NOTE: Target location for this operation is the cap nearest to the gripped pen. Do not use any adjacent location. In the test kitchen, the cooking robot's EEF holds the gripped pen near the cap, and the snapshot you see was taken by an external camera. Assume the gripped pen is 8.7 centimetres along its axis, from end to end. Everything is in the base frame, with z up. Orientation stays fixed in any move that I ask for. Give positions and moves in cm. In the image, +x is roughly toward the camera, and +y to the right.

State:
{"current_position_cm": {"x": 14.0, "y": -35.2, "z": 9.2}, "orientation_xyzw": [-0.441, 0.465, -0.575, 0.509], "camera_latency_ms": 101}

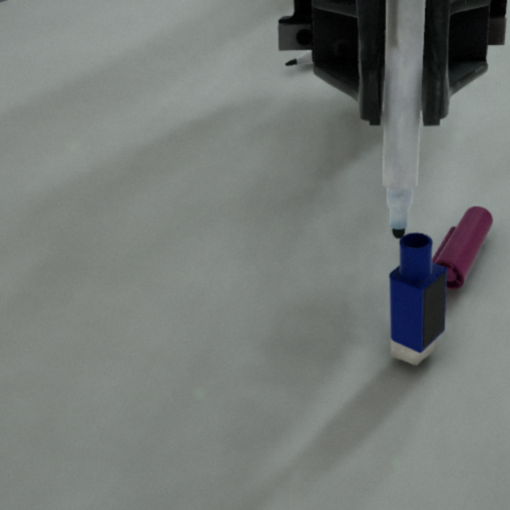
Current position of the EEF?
{"x": 14.0, "y": -35.2, "z": 9.2}

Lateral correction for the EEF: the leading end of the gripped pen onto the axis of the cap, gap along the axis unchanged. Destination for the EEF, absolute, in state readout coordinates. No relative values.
{"x": 14.1, "y": -34.7, "z": 9.2}
